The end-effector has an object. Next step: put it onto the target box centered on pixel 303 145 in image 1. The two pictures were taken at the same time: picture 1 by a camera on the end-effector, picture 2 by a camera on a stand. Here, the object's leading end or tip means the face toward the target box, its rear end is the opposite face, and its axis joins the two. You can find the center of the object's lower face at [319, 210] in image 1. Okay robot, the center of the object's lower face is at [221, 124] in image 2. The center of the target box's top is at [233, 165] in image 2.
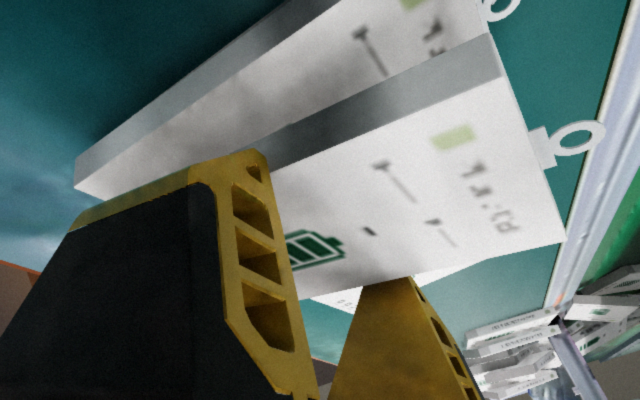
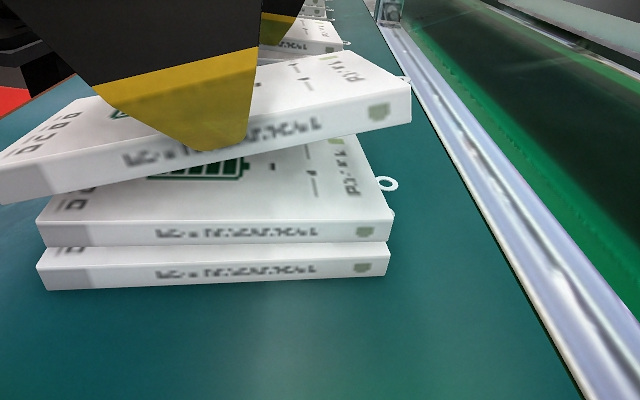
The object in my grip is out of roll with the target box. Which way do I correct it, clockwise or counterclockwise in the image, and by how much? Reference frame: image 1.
Clockwise, by 4°.
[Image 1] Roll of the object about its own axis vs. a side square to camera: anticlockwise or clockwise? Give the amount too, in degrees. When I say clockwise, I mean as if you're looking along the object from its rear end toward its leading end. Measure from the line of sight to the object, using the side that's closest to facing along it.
Anticlockwise, 34 deg
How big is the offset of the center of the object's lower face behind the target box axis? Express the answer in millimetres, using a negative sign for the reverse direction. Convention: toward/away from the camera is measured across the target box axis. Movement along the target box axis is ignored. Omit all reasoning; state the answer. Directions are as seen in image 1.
6.7
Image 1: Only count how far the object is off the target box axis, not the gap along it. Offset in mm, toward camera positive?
-6.7 mm
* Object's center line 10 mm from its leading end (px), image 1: [318, 237]
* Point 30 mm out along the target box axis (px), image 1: [324, 217]
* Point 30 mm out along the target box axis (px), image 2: [230, 103]
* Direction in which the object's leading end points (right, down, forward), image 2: [0.14, 0.85, 0.51]
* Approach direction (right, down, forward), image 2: [-0.10, 0.81, 0.58]
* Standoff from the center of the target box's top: 23.2 mm
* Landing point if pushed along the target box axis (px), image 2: [224, 172]
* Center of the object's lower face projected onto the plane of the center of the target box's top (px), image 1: [303, 157]
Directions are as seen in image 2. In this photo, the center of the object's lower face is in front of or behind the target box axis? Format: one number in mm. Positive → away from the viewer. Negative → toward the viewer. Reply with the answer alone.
-5.5
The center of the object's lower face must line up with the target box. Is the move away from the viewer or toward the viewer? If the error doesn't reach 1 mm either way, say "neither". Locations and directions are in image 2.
Away
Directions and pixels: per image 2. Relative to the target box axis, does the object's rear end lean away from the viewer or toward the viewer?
Away
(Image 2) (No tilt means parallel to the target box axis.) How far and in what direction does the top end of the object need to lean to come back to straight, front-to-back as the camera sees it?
8° toward the camera
